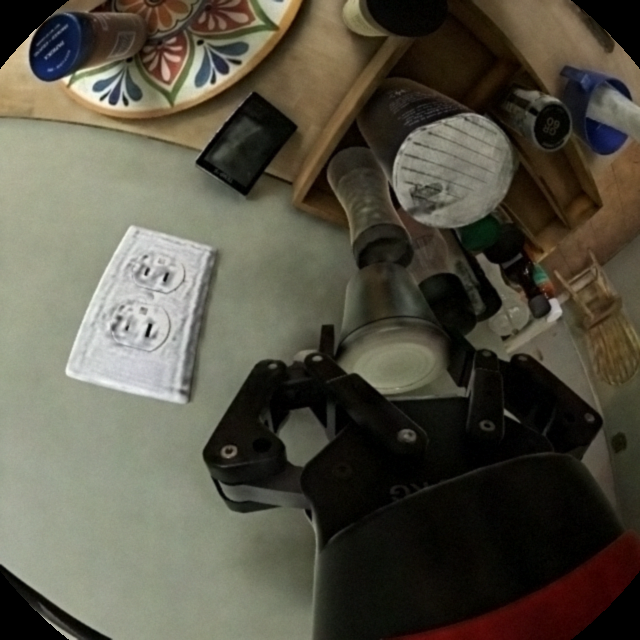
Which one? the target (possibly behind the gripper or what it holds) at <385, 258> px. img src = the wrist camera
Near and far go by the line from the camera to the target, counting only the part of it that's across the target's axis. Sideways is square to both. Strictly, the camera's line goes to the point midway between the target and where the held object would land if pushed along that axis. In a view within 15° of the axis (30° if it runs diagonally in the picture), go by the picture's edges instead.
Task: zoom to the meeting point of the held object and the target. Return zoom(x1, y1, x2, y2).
zoom(220, 180, 470, 430)
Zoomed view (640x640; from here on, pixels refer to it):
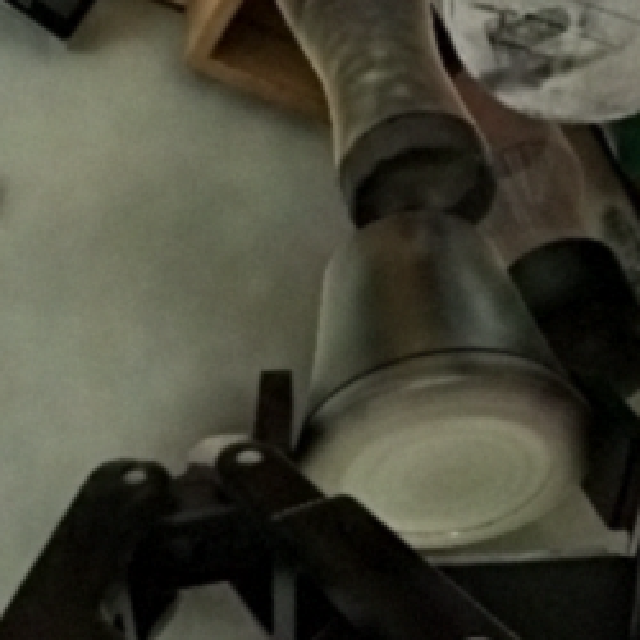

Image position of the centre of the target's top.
[423, 200]

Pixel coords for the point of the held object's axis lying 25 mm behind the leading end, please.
[426, 354]

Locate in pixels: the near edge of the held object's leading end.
[393, 213]

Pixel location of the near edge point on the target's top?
[408, 145]

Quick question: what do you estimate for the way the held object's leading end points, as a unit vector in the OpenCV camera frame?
[0.03, -0.74, 0.68]

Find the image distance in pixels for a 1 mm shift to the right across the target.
3.4

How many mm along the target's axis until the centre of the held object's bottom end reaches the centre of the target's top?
28.7 mm

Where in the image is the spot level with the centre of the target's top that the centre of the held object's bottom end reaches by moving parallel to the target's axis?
[394, 208]

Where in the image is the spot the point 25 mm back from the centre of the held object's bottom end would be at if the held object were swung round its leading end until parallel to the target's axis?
[432, 363]

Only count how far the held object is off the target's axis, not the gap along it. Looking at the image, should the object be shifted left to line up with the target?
No

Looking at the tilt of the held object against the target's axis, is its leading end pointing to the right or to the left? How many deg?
1.5° right

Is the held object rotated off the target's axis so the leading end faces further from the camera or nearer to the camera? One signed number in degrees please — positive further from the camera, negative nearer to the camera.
+9.6

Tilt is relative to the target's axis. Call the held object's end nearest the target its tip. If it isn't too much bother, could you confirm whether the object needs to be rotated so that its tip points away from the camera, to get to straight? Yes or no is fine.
No
